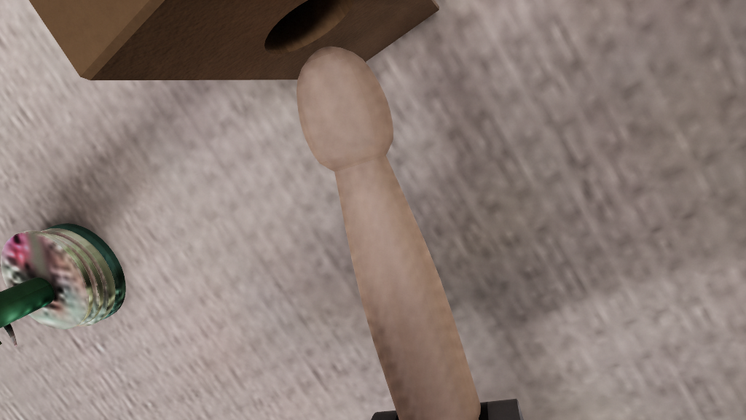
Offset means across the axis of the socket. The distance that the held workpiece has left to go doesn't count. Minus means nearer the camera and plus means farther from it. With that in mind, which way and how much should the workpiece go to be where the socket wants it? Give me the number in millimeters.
-1.7 mm
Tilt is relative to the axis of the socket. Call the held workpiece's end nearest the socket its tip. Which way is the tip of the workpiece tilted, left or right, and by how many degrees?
Right, 12.4 degrees
